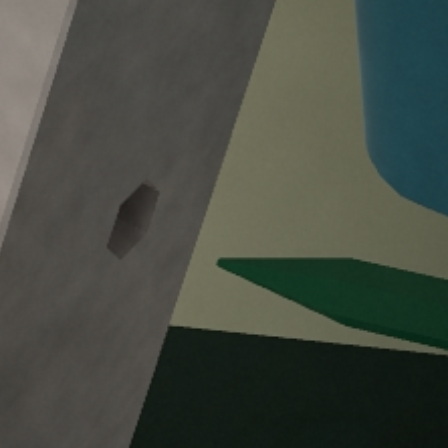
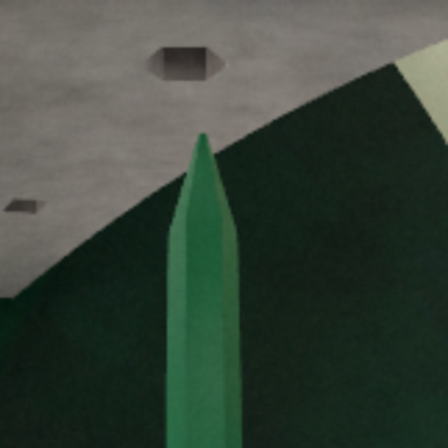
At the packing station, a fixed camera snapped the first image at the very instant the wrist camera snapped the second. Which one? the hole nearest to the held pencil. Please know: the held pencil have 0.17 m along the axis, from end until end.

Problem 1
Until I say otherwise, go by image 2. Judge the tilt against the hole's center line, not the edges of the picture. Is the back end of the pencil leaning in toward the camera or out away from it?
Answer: toward

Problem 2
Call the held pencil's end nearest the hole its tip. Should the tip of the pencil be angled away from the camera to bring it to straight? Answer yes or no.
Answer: no

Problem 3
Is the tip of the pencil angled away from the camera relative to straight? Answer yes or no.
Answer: yes

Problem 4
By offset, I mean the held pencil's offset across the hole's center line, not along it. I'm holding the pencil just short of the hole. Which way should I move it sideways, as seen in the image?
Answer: Left.

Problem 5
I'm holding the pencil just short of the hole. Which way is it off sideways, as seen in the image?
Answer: Right.

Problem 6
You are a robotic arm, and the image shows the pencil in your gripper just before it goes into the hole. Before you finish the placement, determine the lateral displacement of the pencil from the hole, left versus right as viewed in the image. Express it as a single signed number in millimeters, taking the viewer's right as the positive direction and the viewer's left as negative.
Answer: +2 mm

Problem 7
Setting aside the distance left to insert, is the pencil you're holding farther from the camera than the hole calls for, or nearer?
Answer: Farther

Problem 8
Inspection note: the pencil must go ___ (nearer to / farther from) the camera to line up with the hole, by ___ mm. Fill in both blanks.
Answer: Nearer to, 3 mm

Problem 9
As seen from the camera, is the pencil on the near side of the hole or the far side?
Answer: far
